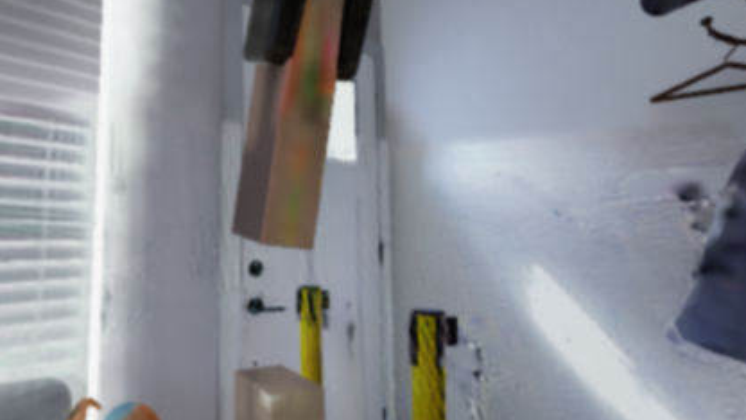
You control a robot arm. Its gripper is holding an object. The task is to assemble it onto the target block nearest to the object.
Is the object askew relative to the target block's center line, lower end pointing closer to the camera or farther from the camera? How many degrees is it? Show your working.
If it were straight, the object would be seen about 89° from end-on
It's seen about 85° from end-on
Its top leans 89 - 85 = 4° closer to the camera, so its lower end points farther from the camera
Final answer: Farther, 4°

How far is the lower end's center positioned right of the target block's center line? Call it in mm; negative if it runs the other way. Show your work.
Lower end at (269, 241), target block at (276, 377)
Gap along the axis ≈ 35.8 mm
Pushed straight on, it lands at (270, 374)
Its miss has a component of 6.4 px left
Scale that way ≈ 3.73 px/mm
Offset = 6.4 / 3.73 = 1.7 mm
Final answer: -1.7

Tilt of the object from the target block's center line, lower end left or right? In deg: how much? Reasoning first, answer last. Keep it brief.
Lower end at (269, 241)
50 mm back along its center line: (295, 66)
If it were straight, that would be at (268, 67)
The difference has a component of 26.2 px right
At about 3.48 px/mm, that's 26.2 / 3.48 = 7.5 mm
Its top leans asin(7.5 / 50) = 9° that way, so its lower end points left
Final answer: Left, 9°

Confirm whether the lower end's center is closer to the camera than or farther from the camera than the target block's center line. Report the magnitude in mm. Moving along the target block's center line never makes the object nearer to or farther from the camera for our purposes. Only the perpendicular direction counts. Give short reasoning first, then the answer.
Lower end at (269, 241), target block at (276, 377)
Gap along the axis ≈ 35.8 mm
Pushed straight on, it lands at (270, 374)
Its miss has a component of 3.3 px farther from the camera
Scale that way ≈ 1.05 px/mm
Offset = 3.3 / 1.05 = 3.1 mm
Final answer: Farther, 3.1 mm

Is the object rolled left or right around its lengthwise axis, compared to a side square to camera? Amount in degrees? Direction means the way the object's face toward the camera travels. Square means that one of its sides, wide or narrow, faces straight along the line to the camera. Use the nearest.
Right, 23°

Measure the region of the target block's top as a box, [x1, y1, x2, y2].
[233, 363, 325, 395]

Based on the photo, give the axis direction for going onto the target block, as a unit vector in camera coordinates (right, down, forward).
[0.00, 0.99, -0.12]

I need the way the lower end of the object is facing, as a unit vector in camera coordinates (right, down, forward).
[-0.15, 0.99, -0.05]
